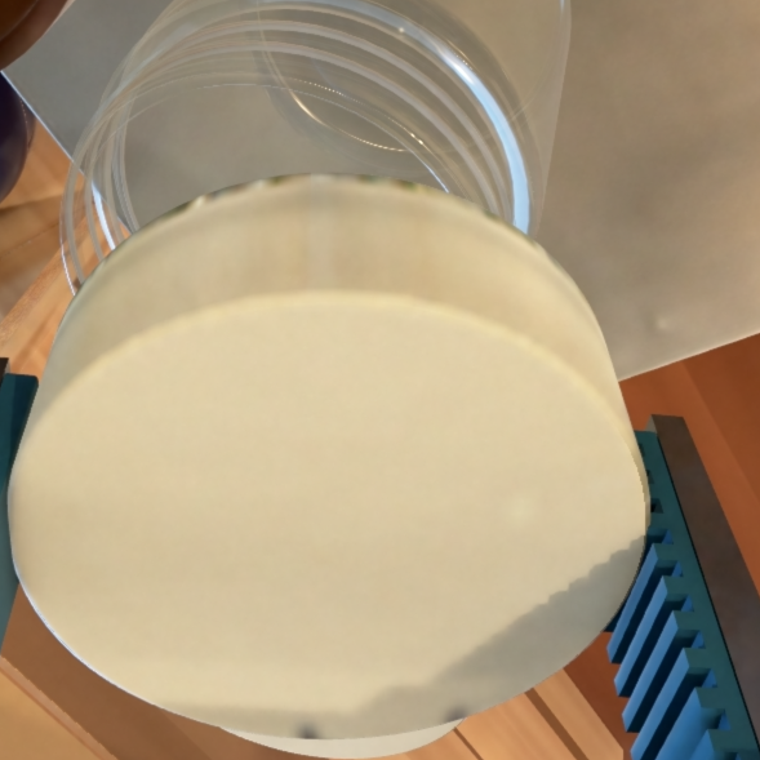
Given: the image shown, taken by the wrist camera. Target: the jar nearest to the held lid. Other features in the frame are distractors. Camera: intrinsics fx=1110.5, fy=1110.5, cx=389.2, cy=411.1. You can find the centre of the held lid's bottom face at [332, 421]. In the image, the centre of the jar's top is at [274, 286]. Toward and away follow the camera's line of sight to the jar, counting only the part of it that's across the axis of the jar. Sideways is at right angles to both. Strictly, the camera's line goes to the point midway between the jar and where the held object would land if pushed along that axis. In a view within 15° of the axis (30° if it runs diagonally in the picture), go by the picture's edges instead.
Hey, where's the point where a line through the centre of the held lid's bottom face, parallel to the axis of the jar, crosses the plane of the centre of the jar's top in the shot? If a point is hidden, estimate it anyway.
[368, 319]
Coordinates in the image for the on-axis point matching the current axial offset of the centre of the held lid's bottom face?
[226, 385]
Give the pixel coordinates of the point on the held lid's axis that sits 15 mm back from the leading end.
[332, 519]
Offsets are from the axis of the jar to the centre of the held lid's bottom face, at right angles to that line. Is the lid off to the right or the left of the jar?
It's off to the right.
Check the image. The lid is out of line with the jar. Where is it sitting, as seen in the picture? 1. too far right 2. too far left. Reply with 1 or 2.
1
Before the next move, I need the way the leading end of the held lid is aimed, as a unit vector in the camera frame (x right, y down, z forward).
[-0.04, -0.64, 0.76]
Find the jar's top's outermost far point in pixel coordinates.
[218, 437]
